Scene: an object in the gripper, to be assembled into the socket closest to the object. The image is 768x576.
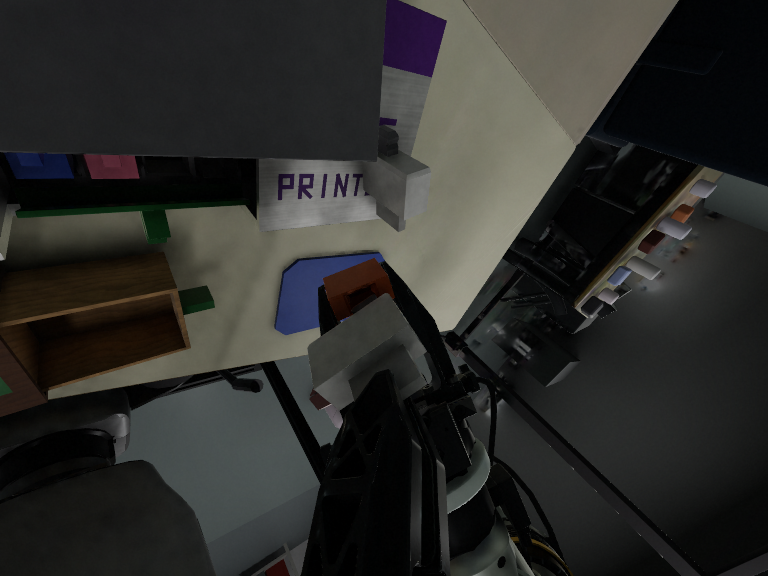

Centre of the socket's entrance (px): [362, 298]
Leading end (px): [365, 304]
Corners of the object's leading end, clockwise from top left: [351, 306], [372, 292], [378, 301], [358, 315]
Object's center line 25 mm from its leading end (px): [379, 333]
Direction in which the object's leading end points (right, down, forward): [-0.30, -0.47, 0.83]
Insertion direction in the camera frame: [-0.25, -0.39, 0.89]
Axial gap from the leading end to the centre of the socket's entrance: 2 mm
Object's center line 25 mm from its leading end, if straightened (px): [376, 329]

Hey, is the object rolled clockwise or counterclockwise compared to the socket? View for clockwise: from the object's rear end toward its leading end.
Counterclockwise

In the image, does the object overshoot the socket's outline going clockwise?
No.

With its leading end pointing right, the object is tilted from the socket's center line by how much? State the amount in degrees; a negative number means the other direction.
-1

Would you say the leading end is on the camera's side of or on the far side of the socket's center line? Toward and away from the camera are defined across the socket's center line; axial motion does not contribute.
Far side

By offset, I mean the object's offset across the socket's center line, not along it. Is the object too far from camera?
Yes

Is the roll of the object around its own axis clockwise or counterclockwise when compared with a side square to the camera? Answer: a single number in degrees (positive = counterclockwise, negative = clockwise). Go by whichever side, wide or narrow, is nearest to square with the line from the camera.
10

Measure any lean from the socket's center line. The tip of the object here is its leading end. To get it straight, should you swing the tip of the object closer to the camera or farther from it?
farther

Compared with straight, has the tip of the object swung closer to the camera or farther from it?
closer
